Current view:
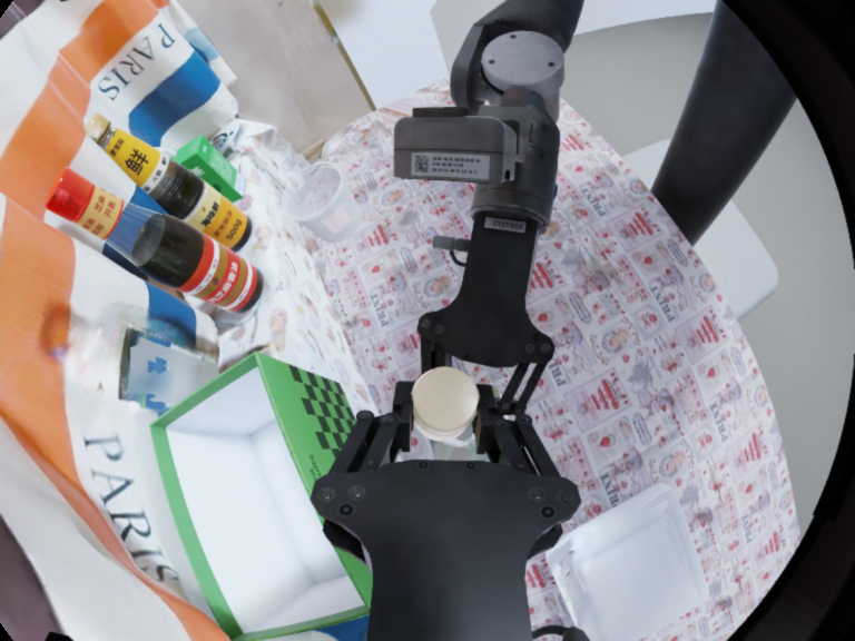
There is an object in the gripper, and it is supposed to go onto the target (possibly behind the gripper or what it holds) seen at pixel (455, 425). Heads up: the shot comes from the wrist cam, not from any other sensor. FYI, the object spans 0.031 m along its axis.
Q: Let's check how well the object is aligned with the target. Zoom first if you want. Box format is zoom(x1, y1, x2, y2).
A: zoom(390, 350, 520, 480)
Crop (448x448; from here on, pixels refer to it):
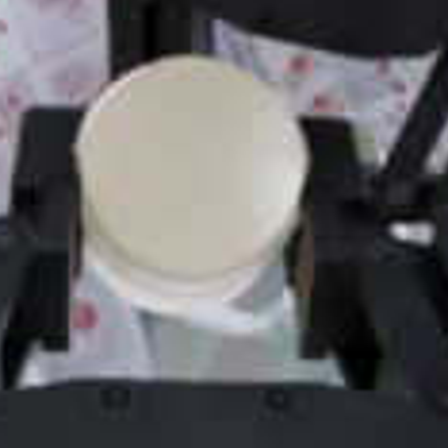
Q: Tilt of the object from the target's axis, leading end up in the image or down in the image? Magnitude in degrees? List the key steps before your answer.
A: Leading end at [179, 216]
30 mm back along its center line: [192, 166]
If it were straight, that would be at [129, 210]
The difference has a component of 44.3 px up in the image
At about 7.83 px/mm, that's 44.3 / 7.83 = 5.7 mm
Its tail end leans asin(5.7 / 30) = 11° that way, so its leading end points down in the image
Final answer: down, 11°
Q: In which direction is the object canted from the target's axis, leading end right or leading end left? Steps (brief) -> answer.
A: Leading end at [179, 216]
30 mm back along its center line: [192, 166]
If it were straight, that would be at [129, 210]
The difference has a component of 60.9 px right
At about 7.63 px/mm, that's 60.9 / 7.63 = 8.0 mm
Its tail end leans asin(8.0 / 30) = 15° that way, so its leading end points left
Final answer: left
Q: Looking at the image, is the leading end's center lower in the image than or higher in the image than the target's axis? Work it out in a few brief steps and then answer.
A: Leading end at [179, 216], target at [227, 260]
Gap along the axis ≈ 13.6 mm
Pushed straight on, it lands at [197, 218]
Its miss has a component of 42.2 px up in the image
Scale that way ≈ 6.21 px/mm
Offset = 42.2 / 6.21 = 6.8 mm
Final answer: higher
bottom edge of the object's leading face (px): [180, 315]
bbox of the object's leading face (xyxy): [79, 121, 277, 314]
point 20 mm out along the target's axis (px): [202, 261]
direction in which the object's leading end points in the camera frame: [-0.02, 0.45, 0.89]
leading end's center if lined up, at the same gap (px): [211, 261]
